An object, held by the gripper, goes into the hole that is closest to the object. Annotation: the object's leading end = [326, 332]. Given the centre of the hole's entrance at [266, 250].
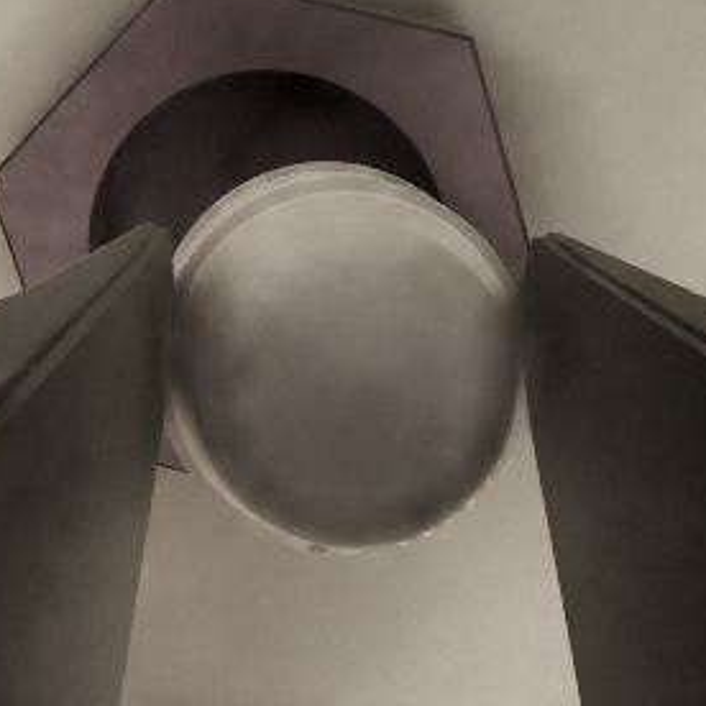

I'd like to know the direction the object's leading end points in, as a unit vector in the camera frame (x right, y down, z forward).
[-0.01, 0.02, 1.00]

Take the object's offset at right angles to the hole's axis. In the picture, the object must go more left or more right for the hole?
More left

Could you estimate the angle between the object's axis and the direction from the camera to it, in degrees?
4°

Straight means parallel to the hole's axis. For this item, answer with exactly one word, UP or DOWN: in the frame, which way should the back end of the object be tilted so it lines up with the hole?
DOWN

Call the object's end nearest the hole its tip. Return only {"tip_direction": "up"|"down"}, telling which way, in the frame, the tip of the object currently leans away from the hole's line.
{"tip_direction": "down"}

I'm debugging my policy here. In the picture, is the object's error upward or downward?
Downward

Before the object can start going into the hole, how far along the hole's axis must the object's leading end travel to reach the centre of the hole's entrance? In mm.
Can't tell exactly when looking along the axis: probably 0 to 15 mm. A side view would help.

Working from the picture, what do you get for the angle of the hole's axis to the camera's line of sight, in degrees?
14°

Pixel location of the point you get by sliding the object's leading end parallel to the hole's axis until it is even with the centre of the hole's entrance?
[329, 313]

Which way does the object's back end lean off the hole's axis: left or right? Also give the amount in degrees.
right, 5°

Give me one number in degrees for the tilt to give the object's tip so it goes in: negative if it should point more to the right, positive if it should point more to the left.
-5°

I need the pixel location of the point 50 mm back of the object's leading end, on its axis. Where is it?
[344, 366]
